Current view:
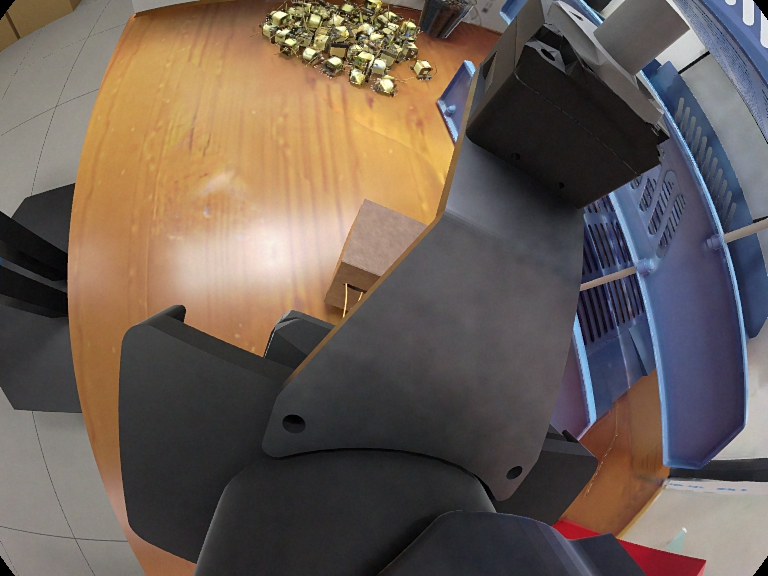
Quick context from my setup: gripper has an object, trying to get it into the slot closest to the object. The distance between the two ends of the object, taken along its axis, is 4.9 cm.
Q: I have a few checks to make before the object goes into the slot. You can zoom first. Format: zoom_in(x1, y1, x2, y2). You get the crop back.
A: zoom_in(330, 240, 430, 340)
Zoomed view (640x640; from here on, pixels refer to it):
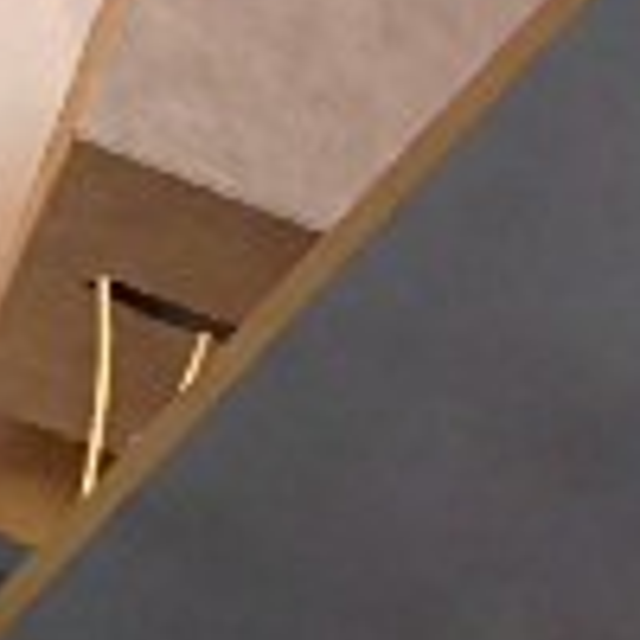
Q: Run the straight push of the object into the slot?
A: Not yet. Swing the object's tail end 6° away from the camera, pivoting on its leading end. Then guide it straight in.
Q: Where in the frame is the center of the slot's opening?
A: [218, 331]
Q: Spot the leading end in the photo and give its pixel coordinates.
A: [216, 340]
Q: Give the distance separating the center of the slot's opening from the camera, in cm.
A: 17.3 cm
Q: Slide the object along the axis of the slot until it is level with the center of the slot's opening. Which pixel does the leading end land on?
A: [219, 329]
